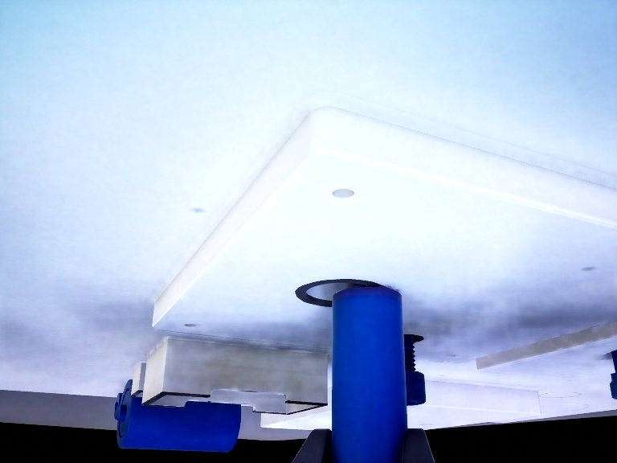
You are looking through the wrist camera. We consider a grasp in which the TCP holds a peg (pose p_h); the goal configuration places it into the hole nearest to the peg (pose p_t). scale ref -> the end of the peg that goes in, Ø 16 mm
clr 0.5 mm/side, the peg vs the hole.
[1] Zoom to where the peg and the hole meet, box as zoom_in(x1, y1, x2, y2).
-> zoom_in(210, 153, 520, 463)
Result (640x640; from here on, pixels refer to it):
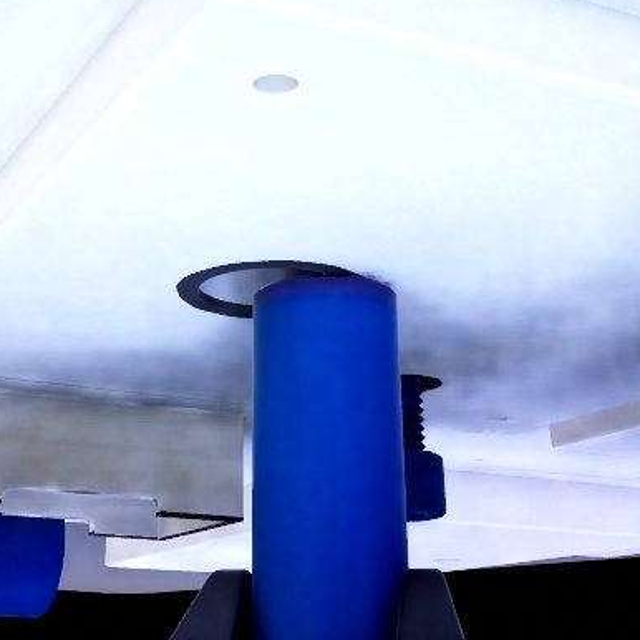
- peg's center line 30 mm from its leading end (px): [332, 576]
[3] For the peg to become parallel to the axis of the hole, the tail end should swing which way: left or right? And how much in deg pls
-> 0 degrees
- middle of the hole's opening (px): [273, 292]
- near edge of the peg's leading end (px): [325, 272]
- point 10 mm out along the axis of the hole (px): [274, 380]
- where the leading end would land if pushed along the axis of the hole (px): [324, 291]
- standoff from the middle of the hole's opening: 0 mm
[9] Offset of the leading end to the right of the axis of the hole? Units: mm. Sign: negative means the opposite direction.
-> 6
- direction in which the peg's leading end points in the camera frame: [0.01, -0.92, 0.40]
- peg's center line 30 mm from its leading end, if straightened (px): [332, 576]
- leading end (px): [324, 294]
